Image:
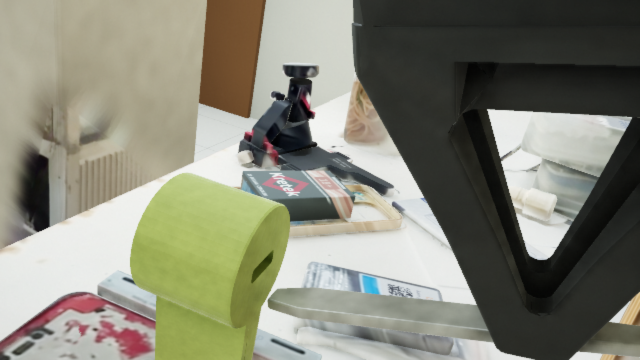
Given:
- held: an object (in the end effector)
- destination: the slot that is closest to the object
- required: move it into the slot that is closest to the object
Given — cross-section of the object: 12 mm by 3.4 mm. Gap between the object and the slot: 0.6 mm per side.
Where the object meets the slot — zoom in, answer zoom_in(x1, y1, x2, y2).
zoom_in(220, 180, 400, 360)
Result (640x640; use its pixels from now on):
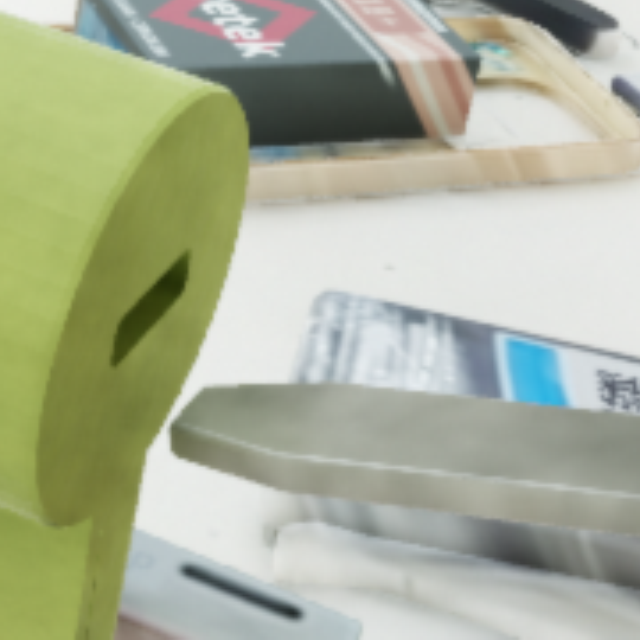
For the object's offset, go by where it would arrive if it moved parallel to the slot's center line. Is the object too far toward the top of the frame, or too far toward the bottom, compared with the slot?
Too far toward the bottom
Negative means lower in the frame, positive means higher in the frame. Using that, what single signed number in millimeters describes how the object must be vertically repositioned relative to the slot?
+7.3 mm
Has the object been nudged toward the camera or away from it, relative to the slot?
Away from it
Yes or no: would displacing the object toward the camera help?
Yes
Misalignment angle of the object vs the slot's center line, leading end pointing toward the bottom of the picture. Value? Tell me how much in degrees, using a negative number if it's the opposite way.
13
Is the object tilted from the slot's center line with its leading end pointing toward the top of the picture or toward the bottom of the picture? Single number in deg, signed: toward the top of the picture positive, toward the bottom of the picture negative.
-13
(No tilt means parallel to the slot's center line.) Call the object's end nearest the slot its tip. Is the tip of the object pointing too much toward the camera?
No
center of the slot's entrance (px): (152, 306)
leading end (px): (184, 420)
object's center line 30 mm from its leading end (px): (544, 461)
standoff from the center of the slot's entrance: 4.1 mm
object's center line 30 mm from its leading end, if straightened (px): (538, 561)
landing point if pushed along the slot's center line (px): (138, 402)
